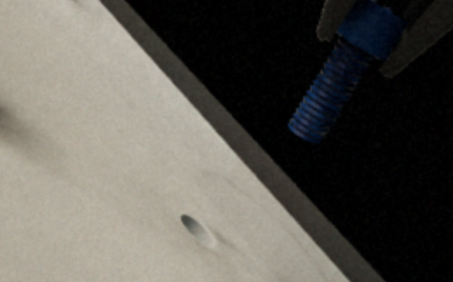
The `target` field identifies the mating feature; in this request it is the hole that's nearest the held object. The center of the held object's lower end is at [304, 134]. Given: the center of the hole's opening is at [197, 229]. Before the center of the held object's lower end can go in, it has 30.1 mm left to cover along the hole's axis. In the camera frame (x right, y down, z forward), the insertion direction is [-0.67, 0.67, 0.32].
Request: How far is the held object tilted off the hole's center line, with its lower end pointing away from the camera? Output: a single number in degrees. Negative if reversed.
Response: +6

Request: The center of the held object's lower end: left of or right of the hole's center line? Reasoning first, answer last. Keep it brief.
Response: Lower end at [304, 134], hole at [197, 229]
Gap along the axis ≈ 30.1 mm
Pushed straight in, it lands at [207, 236]
Its miss has a component of 11.8 px right
Scale that way ≈ 4.67 px/mm
Offset = 11.8 / 4.67 = 2.5 mm
So: right

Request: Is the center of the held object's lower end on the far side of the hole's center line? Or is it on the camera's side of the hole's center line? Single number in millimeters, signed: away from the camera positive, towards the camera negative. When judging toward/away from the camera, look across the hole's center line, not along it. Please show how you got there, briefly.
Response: Lower end at [304, 134], hole at [197, 229]
Gap along the axis ≈ 30.1 mm
Pushed straight in, it lands at [207, 236]
Its miss has a component of 1.1 px away from the camera
Scale that way ≈ 1.49 px/mm
Offset = 1.1 / 1.49 = 0.7 mm
So: +0.7

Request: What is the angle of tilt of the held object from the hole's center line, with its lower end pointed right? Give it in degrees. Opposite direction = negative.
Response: +12

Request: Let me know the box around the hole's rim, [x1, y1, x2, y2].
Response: [181, 214, 213, 244]

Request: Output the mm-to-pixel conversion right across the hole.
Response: 4.7

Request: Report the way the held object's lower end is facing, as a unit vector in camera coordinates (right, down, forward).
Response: [-0.49, 0.76, 0.43]

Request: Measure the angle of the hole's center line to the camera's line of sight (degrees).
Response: 71

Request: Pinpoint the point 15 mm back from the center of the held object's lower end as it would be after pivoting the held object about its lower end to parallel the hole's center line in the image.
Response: [357, 77]
